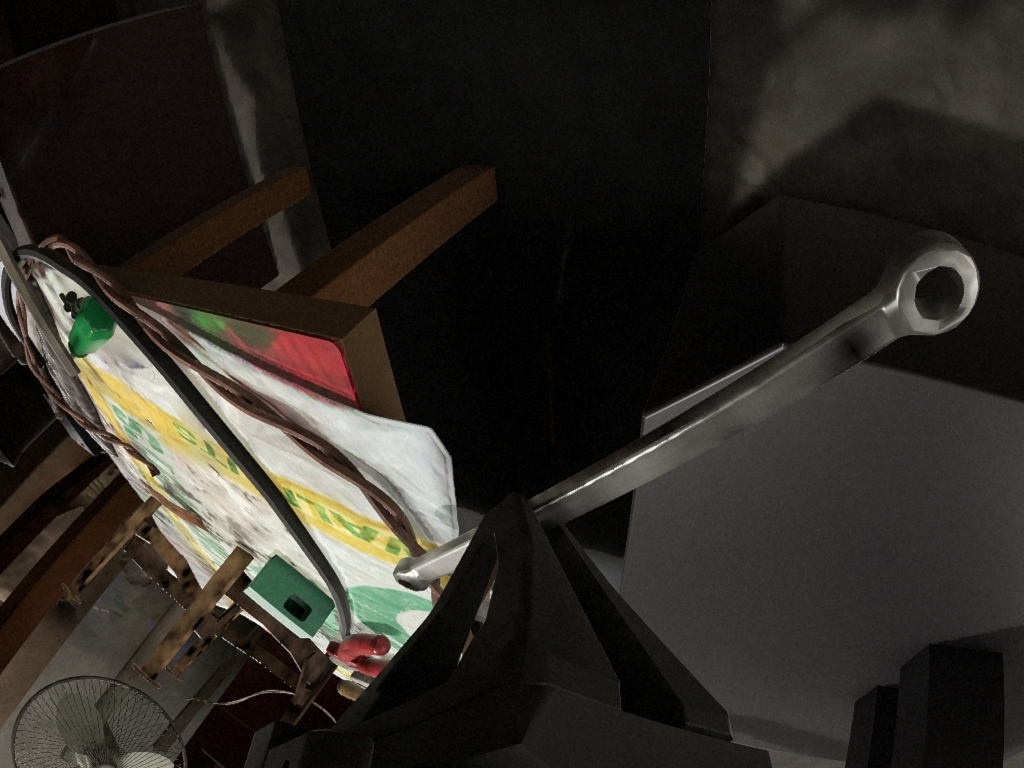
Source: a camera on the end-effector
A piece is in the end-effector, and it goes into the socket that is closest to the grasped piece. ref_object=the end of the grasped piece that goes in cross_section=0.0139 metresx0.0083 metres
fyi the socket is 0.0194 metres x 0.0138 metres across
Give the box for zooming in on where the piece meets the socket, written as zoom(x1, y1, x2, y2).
zoom(280, 450, 550, 720)
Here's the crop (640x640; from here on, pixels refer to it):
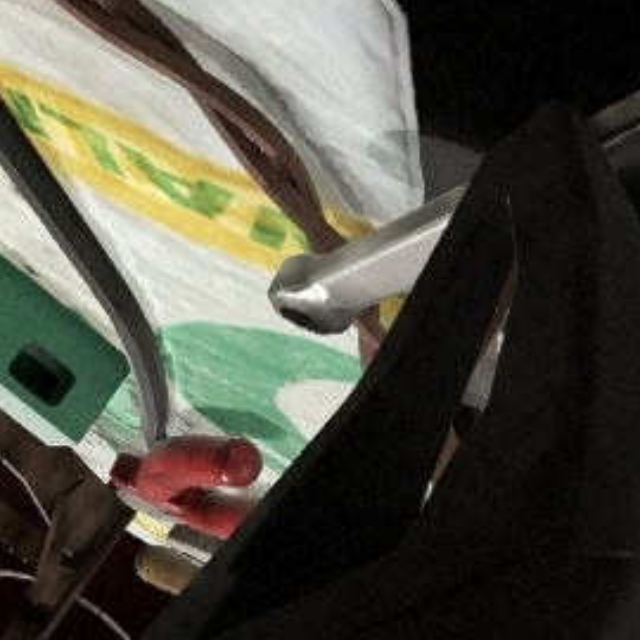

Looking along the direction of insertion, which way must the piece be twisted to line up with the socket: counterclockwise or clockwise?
clockwise

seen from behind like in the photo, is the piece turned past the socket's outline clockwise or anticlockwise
anticlockwise

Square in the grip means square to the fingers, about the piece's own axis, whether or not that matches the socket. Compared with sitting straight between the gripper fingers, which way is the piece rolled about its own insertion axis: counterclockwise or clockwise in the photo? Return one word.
clockwise

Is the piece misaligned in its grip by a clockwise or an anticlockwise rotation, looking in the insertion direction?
Clockwise

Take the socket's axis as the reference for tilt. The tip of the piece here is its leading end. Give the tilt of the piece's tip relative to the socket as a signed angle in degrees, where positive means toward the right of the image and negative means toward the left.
-4°

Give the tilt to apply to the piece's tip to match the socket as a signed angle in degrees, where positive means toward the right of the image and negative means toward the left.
+4°

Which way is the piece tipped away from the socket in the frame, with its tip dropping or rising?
dropping

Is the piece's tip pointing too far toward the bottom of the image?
Yes

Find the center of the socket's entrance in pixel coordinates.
[42, 374]

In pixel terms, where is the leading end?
[294, 304]

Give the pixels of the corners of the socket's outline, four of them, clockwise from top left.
[30, 336], [79, 376], [54, 411], [3, 371]

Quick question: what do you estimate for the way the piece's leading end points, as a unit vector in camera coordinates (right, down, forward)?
[-0.61, 0.49, 0.62]

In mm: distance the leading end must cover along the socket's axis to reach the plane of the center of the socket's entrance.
Can't tell exactly when looking along the axis: roughly 189 to 230 mm. A look from the side would settle it.

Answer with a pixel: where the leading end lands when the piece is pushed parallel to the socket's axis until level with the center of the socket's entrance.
[40, 374]

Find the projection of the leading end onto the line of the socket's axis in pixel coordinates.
[296, 303]
